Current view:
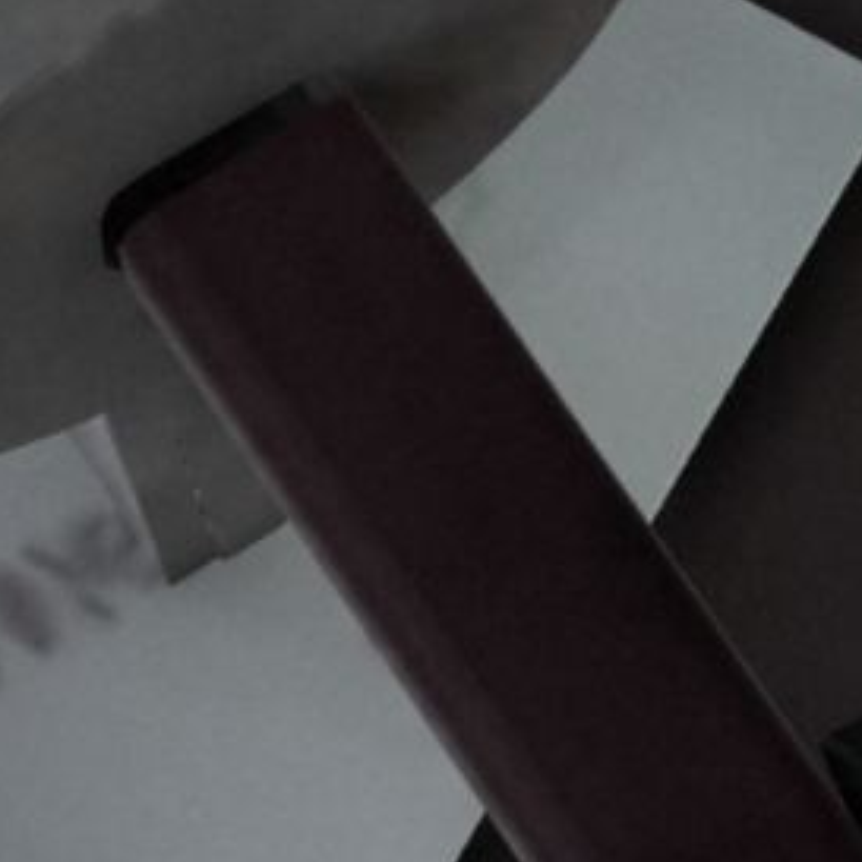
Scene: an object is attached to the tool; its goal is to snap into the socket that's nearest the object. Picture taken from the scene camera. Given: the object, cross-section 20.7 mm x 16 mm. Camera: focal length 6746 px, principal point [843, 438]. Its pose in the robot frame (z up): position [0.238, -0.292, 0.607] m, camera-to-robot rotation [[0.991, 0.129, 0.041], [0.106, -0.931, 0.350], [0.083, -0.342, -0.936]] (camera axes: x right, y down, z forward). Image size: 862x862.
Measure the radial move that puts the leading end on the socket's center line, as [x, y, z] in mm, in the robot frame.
[0.2, 0.2, -0.5]

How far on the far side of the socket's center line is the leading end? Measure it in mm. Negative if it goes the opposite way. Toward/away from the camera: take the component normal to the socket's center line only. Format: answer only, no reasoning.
-0.6

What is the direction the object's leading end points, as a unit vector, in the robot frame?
[-0.65, 0.76, 0.03]

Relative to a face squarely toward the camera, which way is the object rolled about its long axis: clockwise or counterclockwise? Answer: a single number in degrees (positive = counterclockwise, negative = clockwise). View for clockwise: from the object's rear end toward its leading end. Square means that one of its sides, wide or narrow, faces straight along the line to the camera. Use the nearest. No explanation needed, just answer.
-7

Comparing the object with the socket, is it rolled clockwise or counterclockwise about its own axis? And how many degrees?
counterclockwise, 5 degrees

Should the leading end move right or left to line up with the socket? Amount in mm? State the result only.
right, 0.2 mm

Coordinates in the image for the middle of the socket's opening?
[228, 168]

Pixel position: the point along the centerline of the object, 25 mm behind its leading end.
[426, 462]

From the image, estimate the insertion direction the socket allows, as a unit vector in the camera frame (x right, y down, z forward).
[-0.56, -0.79, 0.24]

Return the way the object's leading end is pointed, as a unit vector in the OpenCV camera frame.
[-0.56, -0.80, 0.21]

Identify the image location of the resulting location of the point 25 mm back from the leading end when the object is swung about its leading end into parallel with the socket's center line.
[425, 460]

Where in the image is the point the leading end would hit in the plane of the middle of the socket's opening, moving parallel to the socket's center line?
[224, 167]
